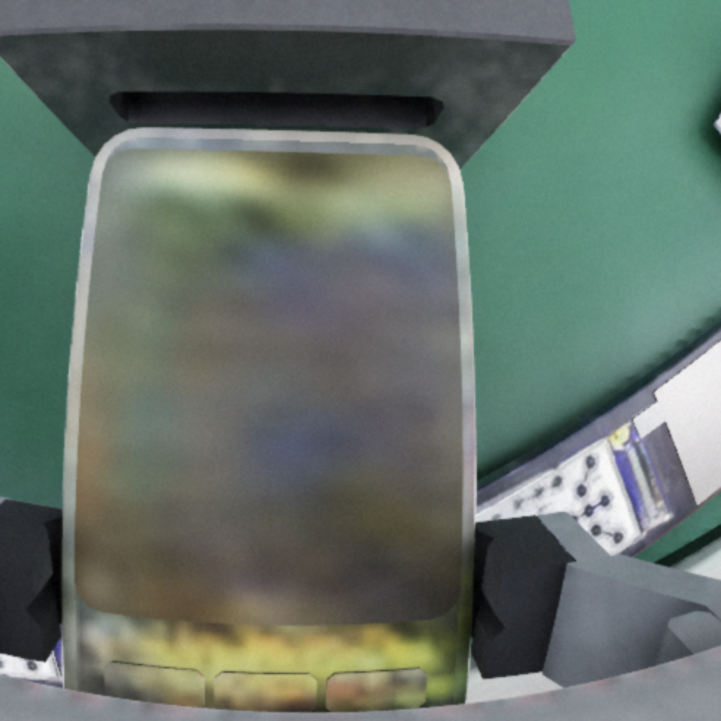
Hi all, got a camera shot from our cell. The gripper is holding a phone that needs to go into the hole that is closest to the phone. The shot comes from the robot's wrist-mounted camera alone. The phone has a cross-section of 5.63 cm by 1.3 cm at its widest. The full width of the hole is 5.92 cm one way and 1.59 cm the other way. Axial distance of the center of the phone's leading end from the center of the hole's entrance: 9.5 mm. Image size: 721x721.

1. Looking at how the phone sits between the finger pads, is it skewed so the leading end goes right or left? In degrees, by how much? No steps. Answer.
0 degrees

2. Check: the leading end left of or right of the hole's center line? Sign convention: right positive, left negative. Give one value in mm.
0.5

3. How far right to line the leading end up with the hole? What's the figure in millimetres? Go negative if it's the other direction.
-0.5

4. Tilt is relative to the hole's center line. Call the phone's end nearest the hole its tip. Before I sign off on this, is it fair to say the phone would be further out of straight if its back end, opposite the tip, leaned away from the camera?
No

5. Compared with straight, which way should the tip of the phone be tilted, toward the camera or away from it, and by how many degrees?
Toward the camera, 6°

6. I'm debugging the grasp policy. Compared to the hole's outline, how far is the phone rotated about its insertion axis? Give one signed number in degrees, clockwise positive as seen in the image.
2°

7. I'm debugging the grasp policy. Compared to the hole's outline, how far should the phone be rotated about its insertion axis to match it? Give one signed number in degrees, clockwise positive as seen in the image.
-2°

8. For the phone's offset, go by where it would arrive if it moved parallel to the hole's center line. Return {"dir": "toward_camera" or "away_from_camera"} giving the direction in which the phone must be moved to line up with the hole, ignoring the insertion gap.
{"dir": "away_from_camera"}

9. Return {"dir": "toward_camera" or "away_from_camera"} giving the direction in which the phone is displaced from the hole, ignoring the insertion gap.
{"dir": "toward_camera"}
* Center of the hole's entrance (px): [275, 110]
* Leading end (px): [277, 140]
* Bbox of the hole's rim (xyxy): [102, 91, 450, 129]
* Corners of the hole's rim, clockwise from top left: [102, 91], [450, 97], [430, 129], [124, 123]
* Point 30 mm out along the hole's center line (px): [270, 279]
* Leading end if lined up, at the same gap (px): [274, 161]
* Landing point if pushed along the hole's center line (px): [279, 84]
